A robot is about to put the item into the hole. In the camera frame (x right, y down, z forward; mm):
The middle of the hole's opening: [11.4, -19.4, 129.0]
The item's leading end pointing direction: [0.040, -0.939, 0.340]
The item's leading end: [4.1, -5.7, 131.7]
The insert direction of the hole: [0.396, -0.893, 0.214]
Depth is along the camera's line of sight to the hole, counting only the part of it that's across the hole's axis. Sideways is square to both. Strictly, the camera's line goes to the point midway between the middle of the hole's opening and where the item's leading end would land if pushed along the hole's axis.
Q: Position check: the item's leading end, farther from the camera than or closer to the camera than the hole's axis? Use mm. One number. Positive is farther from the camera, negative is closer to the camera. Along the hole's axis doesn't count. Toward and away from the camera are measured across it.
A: +6
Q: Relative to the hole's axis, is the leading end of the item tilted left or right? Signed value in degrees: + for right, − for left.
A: -20
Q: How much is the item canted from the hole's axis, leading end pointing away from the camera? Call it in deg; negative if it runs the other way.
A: +9
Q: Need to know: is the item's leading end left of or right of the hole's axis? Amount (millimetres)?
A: left, 1 mm
